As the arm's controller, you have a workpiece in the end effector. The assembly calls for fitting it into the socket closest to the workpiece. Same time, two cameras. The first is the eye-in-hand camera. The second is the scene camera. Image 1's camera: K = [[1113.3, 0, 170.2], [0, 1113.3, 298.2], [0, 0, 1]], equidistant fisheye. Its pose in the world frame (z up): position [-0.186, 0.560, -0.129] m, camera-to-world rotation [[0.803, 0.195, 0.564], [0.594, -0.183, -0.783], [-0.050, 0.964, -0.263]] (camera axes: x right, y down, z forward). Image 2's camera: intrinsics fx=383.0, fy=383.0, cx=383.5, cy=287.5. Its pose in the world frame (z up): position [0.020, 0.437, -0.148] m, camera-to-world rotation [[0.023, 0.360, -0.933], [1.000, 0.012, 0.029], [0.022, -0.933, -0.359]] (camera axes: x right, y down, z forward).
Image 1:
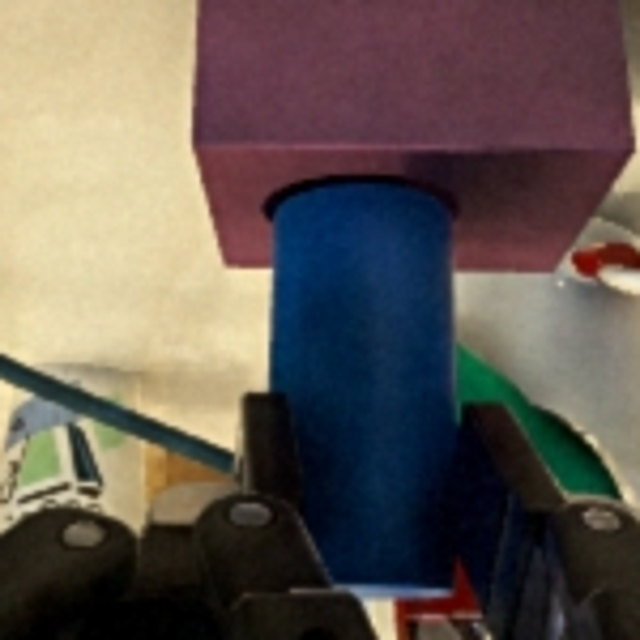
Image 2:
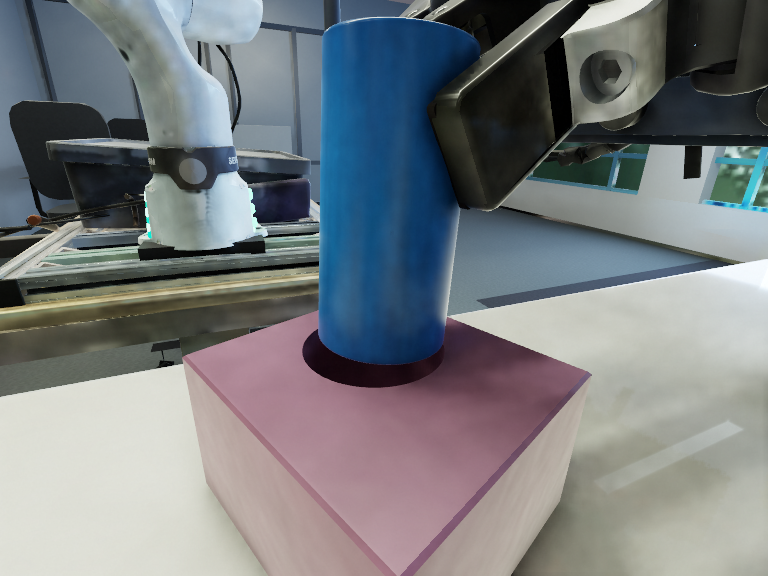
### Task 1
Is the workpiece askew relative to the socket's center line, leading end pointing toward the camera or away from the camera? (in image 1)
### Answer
away
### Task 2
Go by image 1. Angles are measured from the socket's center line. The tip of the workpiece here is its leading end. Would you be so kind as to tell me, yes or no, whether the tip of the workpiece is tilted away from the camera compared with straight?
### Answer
Yes
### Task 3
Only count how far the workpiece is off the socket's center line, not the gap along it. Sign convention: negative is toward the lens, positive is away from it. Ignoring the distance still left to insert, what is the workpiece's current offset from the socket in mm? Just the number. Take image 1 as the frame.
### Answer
-2
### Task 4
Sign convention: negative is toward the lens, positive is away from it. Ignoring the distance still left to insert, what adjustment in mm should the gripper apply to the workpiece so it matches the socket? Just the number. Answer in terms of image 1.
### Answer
2
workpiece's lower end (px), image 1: (362, 218)
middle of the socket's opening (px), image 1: (361, 211)
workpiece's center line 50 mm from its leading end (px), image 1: (359, 523)
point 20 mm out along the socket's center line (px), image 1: (361, 327)
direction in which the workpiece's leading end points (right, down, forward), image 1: [0.06, -0.94, 0.32]
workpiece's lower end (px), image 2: (381, 334)
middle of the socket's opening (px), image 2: (373, 345)
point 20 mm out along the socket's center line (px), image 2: (374, 265)
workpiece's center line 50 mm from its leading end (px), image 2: (396, 105)
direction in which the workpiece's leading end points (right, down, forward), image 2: [-0.07, 0.95, 0.32]
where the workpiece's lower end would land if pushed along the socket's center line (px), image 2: (380, 342)
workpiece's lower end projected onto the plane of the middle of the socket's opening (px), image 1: (362, 206)
